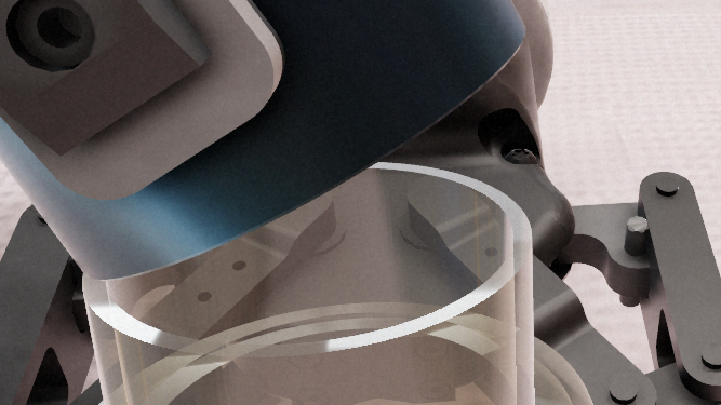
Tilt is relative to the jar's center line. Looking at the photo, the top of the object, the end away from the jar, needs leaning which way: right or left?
right
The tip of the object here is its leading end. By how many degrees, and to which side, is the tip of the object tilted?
25° to the right
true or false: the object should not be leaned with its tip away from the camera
false
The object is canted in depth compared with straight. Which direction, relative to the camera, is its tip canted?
Toward the camera
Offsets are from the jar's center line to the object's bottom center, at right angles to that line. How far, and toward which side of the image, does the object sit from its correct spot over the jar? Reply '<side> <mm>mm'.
right 1mm
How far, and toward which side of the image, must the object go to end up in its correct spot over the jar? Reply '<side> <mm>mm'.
left 1mm
